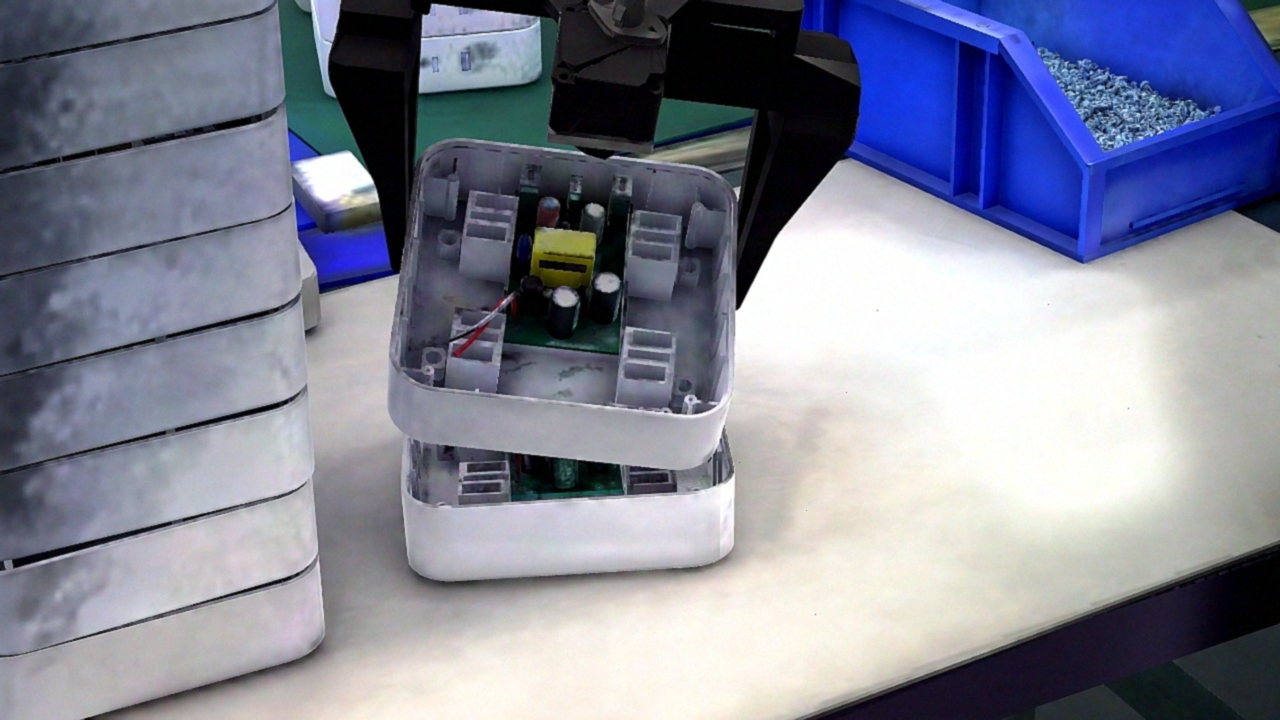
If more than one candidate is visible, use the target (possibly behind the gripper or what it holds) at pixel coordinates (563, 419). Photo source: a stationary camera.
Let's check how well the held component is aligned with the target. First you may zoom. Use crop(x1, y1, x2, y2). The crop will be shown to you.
crop(320, 0, 970, 650)
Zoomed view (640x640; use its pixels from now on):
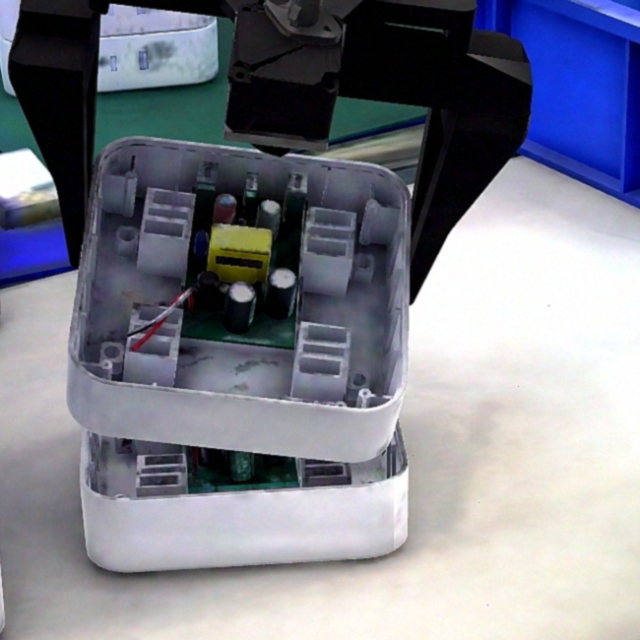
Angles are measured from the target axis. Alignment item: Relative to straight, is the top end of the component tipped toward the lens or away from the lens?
The top end is tipped 24.2° toward the lens.
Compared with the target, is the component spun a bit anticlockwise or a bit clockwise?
clockwise
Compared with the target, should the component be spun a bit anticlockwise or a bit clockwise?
anticlockwise
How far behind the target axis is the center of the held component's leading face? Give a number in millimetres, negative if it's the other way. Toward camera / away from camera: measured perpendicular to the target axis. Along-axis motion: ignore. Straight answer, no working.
0
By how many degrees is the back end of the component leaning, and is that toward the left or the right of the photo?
7.1°, toward the right.
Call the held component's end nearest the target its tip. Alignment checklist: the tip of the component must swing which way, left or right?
right
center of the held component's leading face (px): (238, 322)
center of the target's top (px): (239, 412)
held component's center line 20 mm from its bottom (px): (245, 277)
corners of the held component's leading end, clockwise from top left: (95, 186), (399, 222), (392, 469), (60, 433)
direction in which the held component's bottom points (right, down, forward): [-0.12, 0.62, 0.77]
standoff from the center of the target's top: 30 mm
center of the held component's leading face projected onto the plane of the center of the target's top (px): (242, 412)
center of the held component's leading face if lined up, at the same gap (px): (235, 322)
